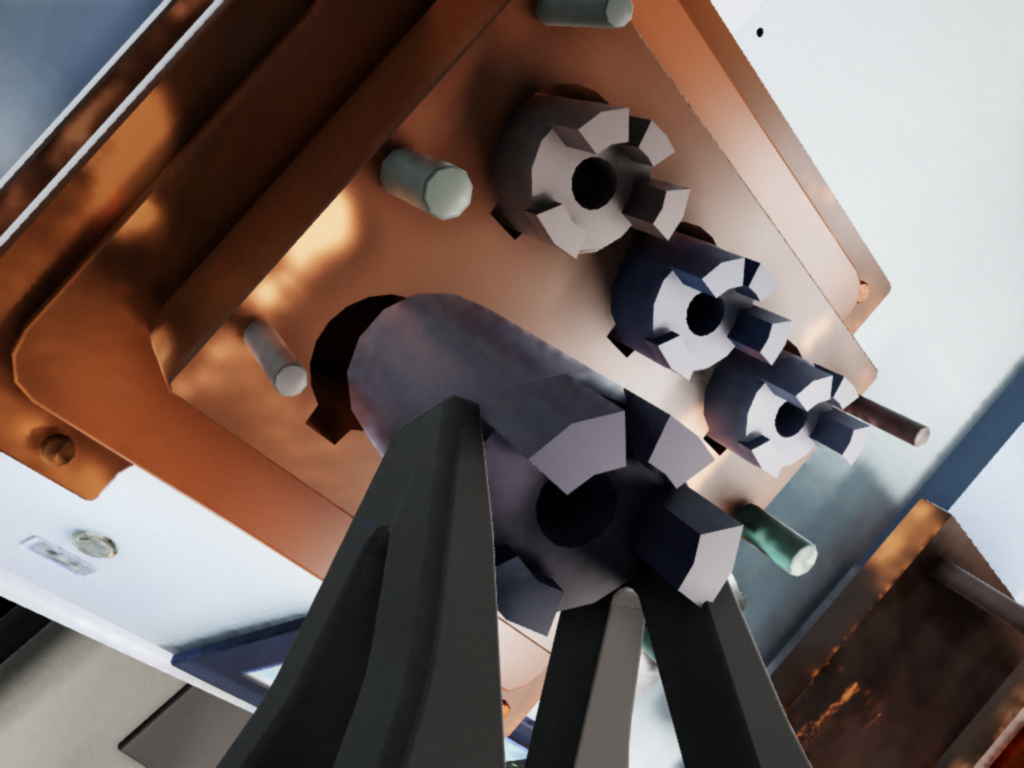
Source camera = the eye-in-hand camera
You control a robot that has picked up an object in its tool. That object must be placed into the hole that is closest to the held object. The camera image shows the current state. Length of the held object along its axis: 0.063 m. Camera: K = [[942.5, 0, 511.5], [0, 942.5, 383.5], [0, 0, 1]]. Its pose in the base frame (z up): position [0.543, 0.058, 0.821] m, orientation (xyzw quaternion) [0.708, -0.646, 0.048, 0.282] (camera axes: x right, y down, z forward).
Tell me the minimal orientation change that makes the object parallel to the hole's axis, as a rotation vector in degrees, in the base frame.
[5, -4, 0]
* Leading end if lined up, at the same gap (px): (450, 451)
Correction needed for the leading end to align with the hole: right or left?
Right
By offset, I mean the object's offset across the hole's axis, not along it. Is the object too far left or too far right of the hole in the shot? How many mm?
Left, 2.3 mm
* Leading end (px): (434, 378)
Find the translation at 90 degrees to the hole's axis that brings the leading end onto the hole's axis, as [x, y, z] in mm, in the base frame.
[-12.9, -4.6, 0.0]
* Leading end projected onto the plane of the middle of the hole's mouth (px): (359, 309)
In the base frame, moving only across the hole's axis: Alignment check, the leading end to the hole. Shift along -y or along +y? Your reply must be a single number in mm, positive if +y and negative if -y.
-4.6
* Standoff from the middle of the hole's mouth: 40.3 mm
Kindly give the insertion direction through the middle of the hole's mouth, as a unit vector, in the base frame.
[0.00, 0.00, -1.00]
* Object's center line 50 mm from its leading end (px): (567, 498)
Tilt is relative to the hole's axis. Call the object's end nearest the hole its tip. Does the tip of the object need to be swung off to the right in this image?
No.
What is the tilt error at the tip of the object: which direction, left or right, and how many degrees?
Right, 4°
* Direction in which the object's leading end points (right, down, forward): [-0.37, -0.28, 0.89]
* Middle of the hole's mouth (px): (374, 372)
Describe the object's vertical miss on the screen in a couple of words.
Too far up
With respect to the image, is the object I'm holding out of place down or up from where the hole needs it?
up
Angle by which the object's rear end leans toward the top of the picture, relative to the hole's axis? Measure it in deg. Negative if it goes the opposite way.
4
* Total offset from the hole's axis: 13.7 mm
